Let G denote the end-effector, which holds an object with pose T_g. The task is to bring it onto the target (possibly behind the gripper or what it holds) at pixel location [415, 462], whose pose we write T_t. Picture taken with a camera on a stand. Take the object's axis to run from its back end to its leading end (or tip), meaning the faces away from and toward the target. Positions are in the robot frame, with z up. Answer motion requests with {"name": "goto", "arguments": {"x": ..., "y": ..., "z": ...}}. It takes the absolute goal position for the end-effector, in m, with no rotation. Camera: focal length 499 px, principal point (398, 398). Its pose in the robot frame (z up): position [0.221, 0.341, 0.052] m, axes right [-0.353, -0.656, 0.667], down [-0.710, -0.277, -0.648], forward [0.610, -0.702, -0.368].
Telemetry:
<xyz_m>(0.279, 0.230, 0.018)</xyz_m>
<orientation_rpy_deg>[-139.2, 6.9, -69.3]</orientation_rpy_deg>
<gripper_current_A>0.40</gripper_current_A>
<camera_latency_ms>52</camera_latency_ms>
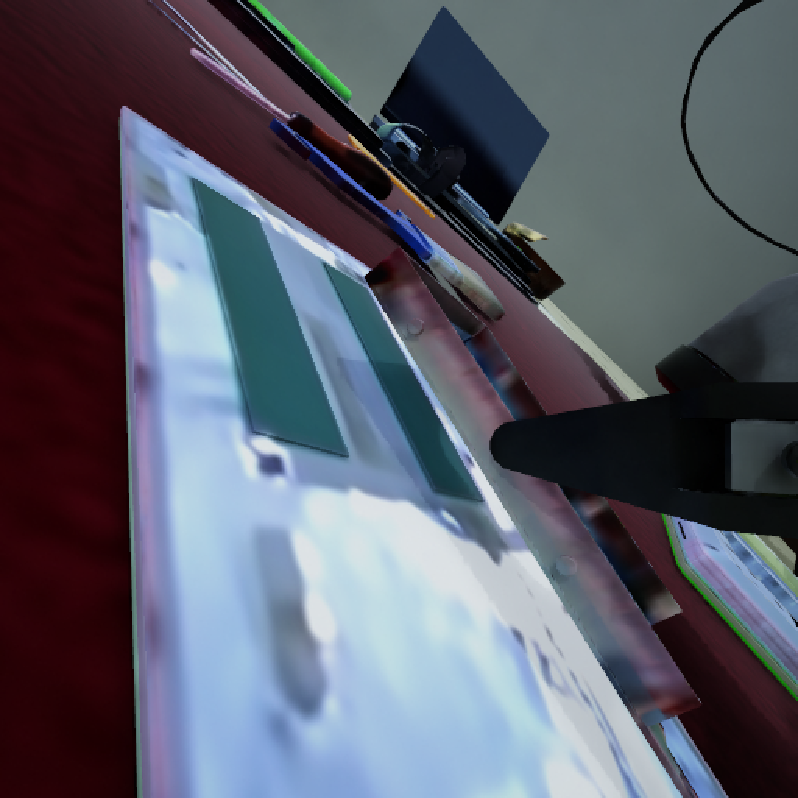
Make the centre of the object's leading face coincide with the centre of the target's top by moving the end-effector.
{"name": "goto", "arguments": {"x": 0.288, "y": 0.258, "z": 0.007}}

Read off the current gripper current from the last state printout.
0.40 A
